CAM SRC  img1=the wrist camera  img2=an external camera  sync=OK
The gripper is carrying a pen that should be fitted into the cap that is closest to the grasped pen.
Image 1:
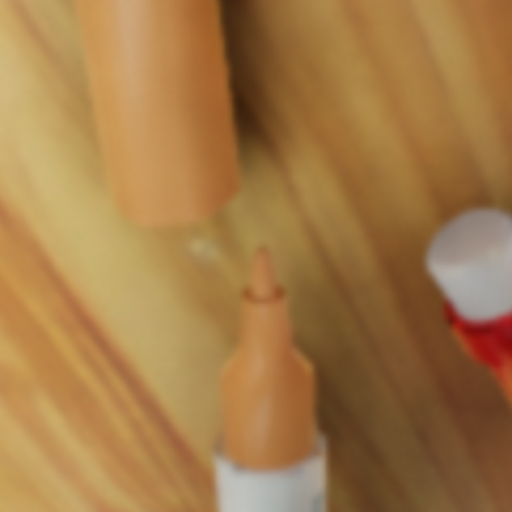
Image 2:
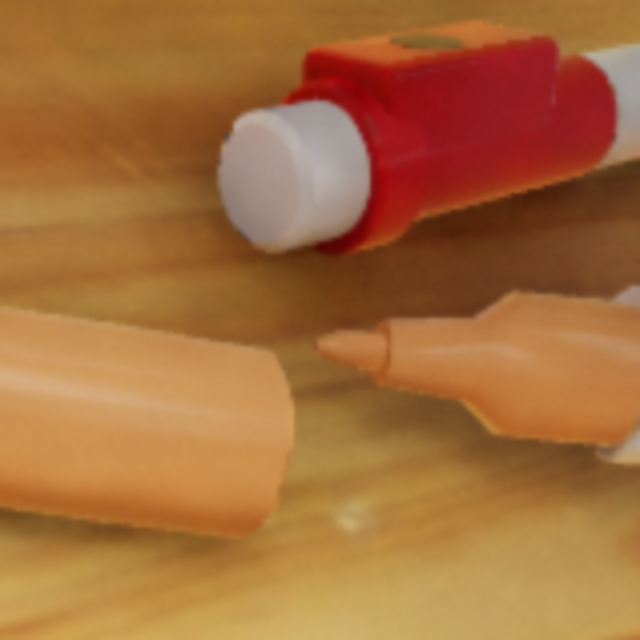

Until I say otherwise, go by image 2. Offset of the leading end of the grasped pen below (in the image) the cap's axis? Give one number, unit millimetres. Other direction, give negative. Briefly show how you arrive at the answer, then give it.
Leading end at [315, 345], cap at [255, 446]
Gap along the axis ≈ 5.5 mm
Pushed straight in, it lands at [245, 333]
Its miss has a component of 109.4 px toward the top of the picture
Scale that way ≈ 15.04 px/mm
Offset = 109.4 / 15.04 = 7.3 mm
Answer: -7.3
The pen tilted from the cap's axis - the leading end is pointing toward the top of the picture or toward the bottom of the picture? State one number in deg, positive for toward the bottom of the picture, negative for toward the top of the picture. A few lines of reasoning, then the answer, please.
Leading end at [315, 345]
20 mm back along its center line: [568, 370]
If it were straight, that would be at [548, 386]
The difference has a component of 18.8 px toward the top of the picture
At about 14.03 px/mm, that's 18.8 / 14.03 = 1.3 mm
Its back end leans asin(1.3 / 20) = 4° that way, so its leading end points toward the bottom of the picture
Answer: 4
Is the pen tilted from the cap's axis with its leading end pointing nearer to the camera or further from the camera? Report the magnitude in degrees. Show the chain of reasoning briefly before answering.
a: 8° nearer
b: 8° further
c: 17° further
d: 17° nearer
Leading end at [315, 345]
20 mm back along its center line: [568, 370]
If it were straight, that would be at [548, 386]
The difference has a component of 19.4 px nearer to the camera
At about 7.32 px/mm, that's 19.4 / 7.32 = 2.7 mm
Its back end leans asin(2.7 / 20) = 8° that way, so its leading end points further from the camera
Answer: b
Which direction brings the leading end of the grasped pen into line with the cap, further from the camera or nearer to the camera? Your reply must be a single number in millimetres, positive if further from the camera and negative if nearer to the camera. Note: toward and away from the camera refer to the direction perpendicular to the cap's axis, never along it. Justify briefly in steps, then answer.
Image 2: leading end at [315, 345], cap at [255, 446]
Image 1: leading end at [262, 249], cap at [176, 195]
Let g be the gap along the axis, d the offset away from image 2's camera, and s the offset downward in image 2
s ≈ -7.3 mm
In image 2 it looks 3.3 mm out along the axis: 0.91 g - 0.42 d - 0.01 s = 3.3
In image 1 it looks 7.5 mm across the axis (right is positive): 0.86 d - 0.51 s = 7.5
Solving: g = 5.6 mm, d = 4.4 mm
Answer: -4.4
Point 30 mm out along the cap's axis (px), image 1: [214, 415]
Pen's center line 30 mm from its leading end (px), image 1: [271, 483]
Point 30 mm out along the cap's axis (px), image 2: [609, 498]
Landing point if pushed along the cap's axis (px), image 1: [257, 202]
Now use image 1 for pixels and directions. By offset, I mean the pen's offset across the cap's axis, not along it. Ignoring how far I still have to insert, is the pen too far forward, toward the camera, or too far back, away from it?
It's too far forward.
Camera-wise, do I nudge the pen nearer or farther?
farther
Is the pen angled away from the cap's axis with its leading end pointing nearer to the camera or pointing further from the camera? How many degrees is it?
Further, 7°
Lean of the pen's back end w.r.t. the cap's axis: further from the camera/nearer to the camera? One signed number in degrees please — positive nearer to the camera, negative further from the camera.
7
